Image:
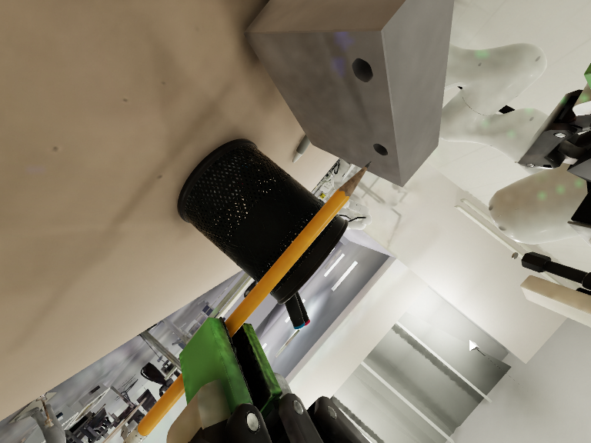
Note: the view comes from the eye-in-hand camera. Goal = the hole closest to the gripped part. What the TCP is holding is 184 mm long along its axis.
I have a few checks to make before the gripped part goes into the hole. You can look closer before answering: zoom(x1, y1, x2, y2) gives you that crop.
zoom(330, 120, 430, 220)
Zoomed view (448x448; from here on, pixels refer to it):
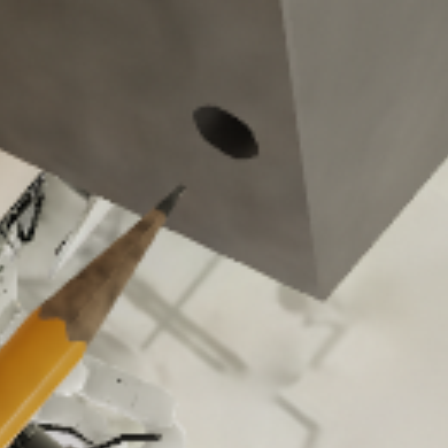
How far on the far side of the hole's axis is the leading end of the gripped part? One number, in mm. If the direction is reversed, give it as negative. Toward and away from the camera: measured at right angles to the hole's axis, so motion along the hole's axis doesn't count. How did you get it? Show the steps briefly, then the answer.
Leading end at [183, 186], hole at [225, 133]
Gap along the axis ≈ 5.7 mm
Pushed straight in, it lands at [218, 144]
Its miss has a component of 12.9 px away from the camera
Scale that way ≈ 4.75 px/mm
Offset = 12.9 / 4.75 = 2.7 mm
=> 2.7
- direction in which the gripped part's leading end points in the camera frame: [0.65, -0.76, -0.02]
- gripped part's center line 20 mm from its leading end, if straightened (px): [58, 333]
